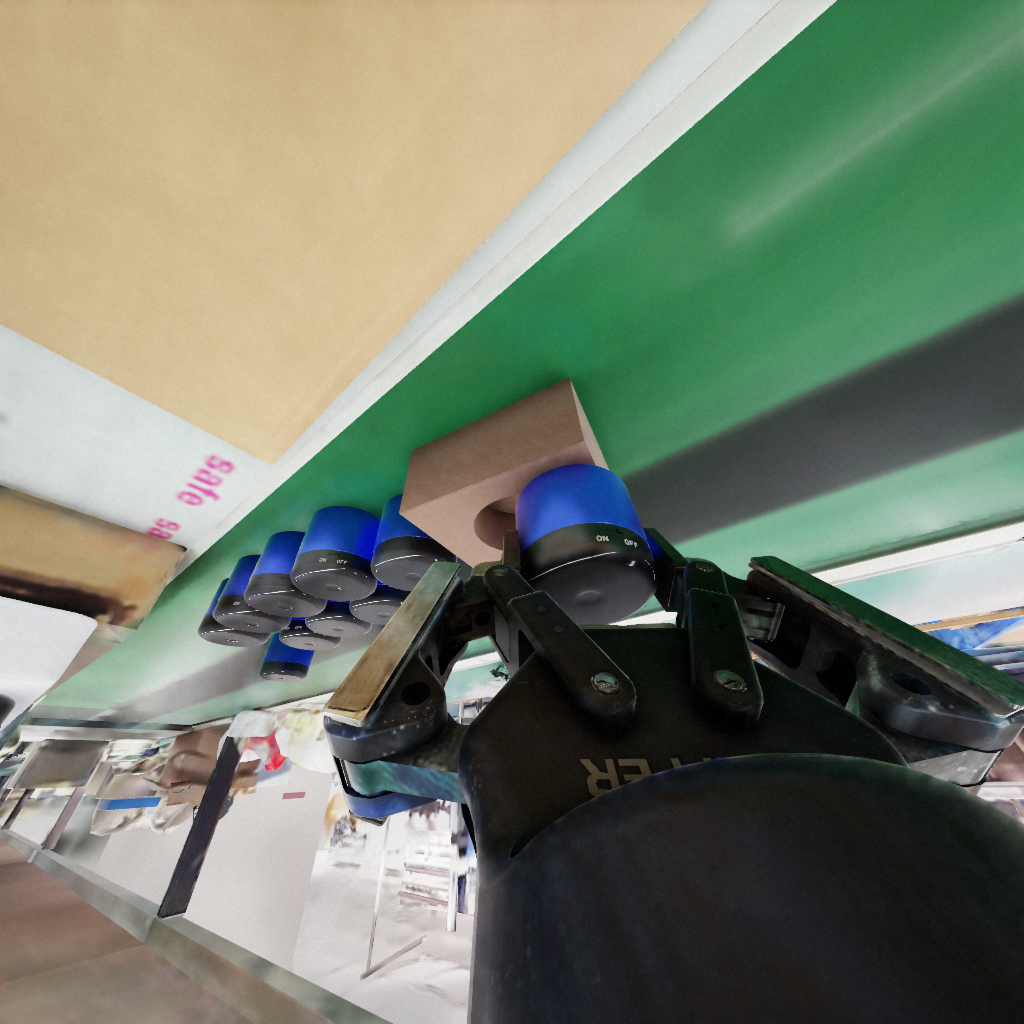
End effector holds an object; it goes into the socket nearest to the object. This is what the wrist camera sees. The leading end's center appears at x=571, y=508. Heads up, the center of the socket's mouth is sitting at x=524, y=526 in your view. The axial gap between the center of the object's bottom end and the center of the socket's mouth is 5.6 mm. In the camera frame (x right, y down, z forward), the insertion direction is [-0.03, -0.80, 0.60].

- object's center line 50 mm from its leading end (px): x=587, y=590
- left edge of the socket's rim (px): x=474, y=532
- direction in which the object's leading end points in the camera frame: [-0.01, -0.69, 0.72]
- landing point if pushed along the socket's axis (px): x=570, y=500
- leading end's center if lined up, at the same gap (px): x=525, y=534
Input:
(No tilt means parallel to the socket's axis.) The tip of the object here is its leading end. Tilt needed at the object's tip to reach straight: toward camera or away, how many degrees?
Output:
Toward, 9°
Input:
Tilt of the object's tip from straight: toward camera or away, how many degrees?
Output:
Away, 9°
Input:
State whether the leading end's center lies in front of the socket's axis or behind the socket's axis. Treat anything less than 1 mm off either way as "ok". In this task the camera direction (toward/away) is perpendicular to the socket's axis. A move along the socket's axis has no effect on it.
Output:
in front
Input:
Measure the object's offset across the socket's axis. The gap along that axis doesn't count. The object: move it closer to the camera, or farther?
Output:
Farther
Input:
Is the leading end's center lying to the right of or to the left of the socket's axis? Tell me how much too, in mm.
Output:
right, 27 mm
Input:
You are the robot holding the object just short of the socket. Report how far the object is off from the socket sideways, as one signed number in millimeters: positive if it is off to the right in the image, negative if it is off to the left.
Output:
+27 mm
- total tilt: 9 deg
